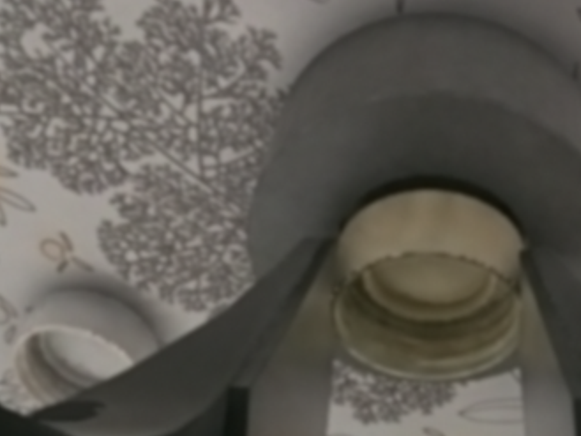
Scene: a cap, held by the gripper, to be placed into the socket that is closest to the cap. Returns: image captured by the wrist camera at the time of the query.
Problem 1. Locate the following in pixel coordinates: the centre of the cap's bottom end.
(430, 257)

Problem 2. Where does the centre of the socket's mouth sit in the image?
(430, 256)

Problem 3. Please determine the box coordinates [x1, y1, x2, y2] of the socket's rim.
[333, 175, 528, 327]

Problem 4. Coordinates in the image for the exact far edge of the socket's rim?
(427, 328)

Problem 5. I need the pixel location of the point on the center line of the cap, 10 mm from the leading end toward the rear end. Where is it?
(429, 304)

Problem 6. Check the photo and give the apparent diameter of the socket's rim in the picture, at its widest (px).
195 px

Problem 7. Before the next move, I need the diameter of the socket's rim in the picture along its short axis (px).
153 px

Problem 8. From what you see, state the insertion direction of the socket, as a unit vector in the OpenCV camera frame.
[0.04, -0.53, 0.85]

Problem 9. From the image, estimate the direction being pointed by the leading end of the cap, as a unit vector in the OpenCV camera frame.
[0.03, -0.64, 0.76]

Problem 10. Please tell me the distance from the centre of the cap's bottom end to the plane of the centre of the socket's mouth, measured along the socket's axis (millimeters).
4.2 mm

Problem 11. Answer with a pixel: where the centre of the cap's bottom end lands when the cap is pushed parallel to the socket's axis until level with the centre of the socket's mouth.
(431, 241)

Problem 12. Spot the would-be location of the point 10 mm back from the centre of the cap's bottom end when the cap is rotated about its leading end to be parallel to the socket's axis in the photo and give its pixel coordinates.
(428, 298)

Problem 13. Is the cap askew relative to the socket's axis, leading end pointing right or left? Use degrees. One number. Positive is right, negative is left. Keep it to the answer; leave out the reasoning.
-1

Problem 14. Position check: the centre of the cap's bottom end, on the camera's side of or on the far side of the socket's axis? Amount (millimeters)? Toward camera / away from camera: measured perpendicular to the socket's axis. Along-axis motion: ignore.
Camera's side, 3.0 mm

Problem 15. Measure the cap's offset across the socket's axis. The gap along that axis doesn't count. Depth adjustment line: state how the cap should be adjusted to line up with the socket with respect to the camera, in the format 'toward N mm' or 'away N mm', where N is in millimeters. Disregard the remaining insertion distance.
away 3.0 mm

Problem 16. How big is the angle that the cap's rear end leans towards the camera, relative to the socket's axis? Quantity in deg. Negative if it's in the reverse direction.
-8
